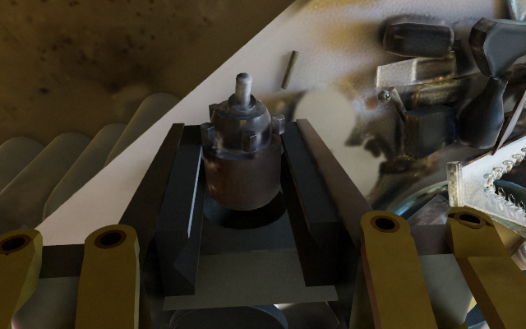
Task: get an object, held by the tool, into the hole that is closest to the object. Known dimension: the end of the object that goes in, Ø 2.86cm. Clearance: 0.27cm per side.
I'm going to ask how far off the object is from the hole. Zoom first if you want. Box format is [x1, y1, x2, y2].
[110, 10, 390, 290]
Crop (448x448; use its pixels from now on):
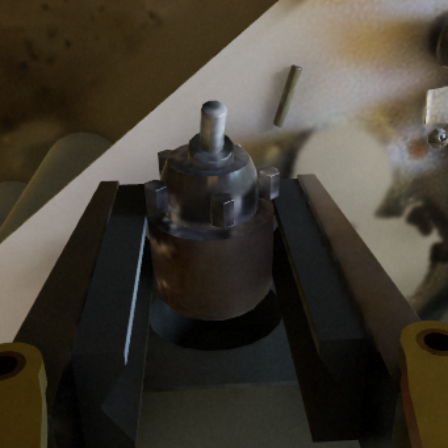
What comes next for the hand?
Tilt the object's rear end 6° away from the camera, pivoting on its leading end. Then push it straight in.
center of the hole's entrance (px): (216, 309)
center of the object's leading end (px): (213, 286)
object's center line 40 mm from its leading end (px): (207, 137)
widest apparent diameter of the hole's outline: 135 px
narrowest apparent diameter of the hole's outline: 74 px
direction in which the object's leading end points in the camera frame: [0.01, 0.83, 0.55]
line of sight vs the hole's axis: 57°
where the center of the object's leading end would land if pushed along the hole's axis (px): (215, 309)
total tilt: 6°
